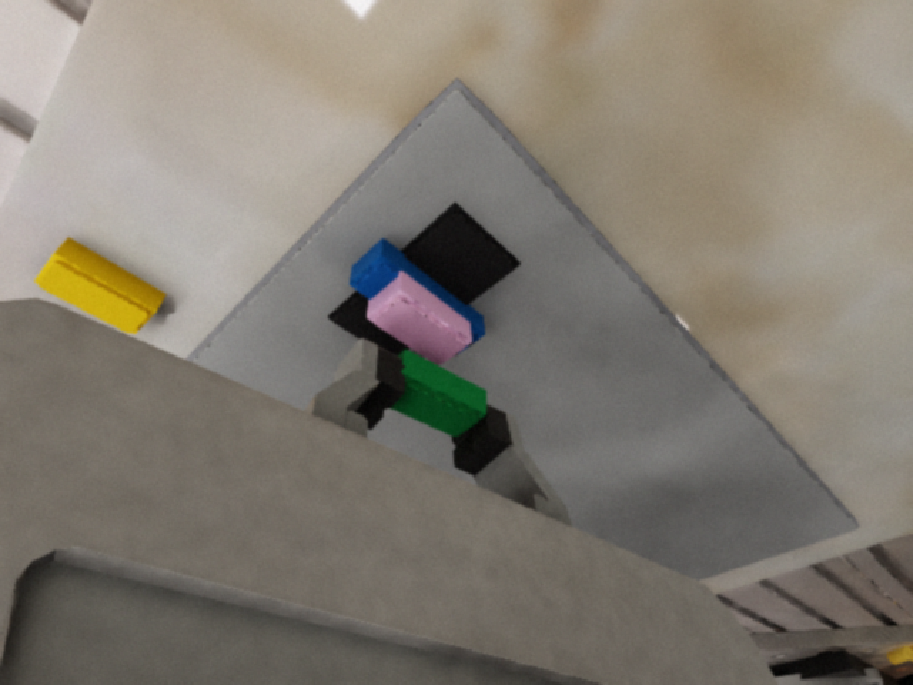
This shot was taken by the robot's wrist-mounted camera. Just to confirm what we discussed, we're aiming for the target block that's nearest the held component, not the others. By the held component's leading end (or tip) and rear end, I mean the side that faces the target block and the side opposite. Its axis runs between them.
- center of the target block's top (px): [420, 334]
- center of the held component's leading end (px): [433, 382]
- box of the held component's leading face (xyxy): [378, 348, 487, 412]
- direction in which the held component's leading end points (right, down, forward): [0.05, -0.73, 0.69]
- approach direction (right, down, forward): [-0.05, -0.70, 0.71]
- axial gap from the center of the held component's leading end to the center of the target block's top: 8.6 mm
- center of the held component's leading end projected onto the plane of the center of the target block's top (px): [433, 363]
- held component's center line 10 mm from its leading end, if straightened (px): [434, 407]
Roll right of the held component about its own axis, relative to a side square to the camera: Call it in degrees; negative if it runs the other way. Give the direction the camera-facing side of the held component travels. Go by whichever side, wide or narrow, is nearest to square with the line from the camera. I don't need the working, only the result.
31
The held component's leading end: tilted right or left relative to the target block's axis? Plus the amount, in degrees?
right, 5°
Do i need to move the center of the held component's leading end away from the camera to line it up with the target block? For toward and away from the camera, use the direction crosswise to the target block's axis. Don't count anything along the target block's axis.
no
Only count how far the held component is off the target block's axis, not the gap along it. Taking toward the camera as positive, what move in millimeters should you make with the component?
13.4 mm
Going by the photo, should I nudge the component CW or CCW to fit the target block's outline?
Nudge it 10° CW.
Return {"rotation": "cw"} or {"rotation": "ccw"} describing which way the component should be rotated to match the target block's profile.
{"rotation": "cw"}
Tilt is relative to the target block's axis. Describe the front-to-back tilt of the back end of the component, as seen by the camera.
Leaning away from the camera
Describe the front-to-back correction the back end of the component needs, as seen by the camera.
Leaning toward the camera
